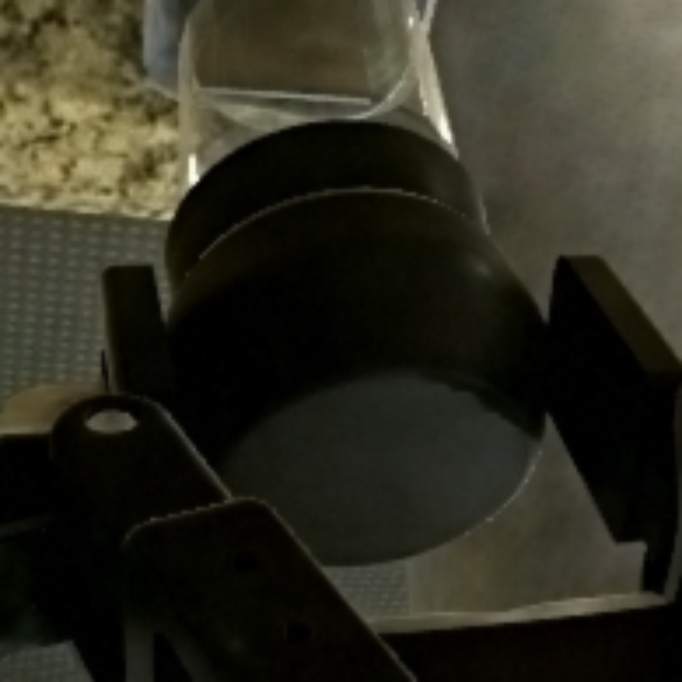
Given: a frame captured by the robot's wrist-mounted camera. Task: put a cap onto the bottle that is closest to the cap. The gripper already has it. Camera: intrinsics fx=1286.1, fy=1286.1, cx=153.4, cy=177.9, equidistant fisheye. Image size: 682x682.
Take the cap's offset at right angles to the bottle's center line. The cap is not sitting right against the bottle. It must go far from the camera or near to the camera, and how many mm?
Far from the camera, by 2.1 mm.
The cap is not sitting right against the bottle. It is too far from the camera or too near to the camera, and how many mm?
Too near to the camera, by 2.1 mm.
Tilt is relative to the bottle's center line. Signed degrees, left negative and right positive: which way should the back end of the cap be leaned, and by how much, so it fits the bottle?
-3.6°
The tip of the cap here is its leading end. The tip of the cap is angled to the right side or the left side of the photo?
It is angled to the left side.
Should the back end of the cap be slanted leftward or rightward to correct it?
It should be slanted leftward.
